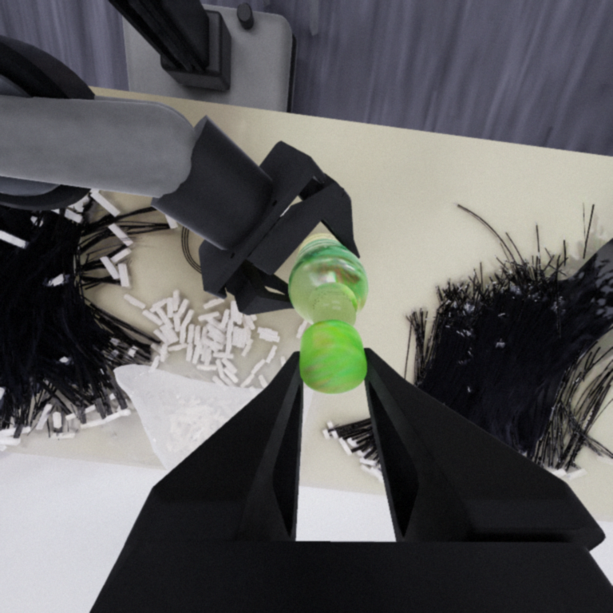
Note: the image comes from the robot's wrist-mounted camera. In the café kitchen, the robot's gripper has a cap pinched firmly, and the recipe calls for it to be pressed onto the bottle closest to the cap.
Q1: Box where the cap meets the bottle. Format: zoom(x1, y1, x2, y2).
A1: zoom(280, 260, 390, 370)
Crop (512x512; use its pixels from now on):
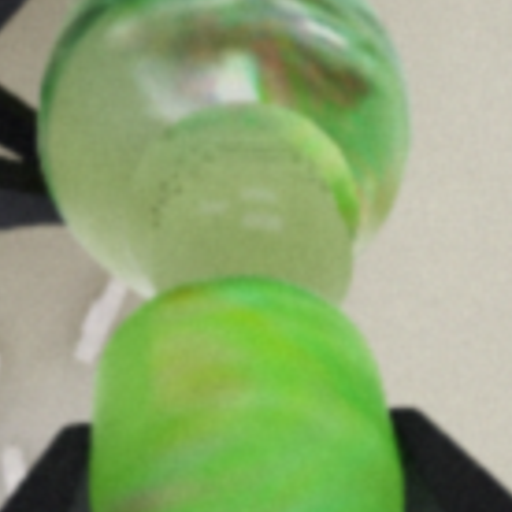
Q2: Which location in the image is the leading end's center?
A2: [235, 390]
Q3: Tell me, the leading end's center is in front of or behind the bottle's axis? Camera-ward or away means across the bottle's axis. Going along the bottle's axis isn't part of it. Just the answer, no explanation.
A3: behind
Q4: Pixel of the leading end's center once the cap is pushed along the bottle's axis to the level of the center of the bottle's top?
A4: [226, 315]
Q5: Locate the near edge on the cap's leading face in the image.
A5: [215, 272]
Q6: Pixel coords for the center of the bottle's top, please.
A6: [252, 266]
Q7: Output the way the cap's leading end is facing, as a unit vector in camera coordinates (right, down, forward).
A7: [0.03, -0.50, 0.87]
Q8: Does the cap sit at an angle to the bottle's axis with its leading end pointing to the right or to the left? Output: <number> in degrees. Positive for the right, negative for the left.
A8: +1.5
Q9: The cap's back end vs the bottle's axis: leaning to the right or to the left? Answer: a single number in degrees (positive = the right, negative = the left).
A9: -1.5
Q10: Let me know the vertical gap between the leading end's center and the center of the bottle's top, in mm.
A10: 18.9 mm
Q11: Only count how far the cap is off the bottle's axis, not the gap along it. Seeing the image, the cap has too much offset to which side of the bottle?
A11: The left
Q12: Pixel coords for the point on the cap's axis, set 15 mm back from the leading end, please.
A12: [243, 490]
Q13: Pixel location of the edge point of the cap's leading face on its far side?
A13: [252, 494]
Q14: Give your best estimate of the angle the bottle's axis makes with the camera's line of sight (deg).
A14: 22.6 deg
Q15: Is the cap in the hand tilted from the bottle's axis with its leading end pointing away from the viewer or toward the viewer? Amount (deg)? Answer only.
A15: toward, 10.2 deg
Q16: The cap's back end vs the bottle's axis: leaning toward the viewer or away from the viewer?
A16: away
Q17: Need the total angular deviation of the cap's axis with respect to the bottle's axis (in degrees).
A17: 10.3 deg
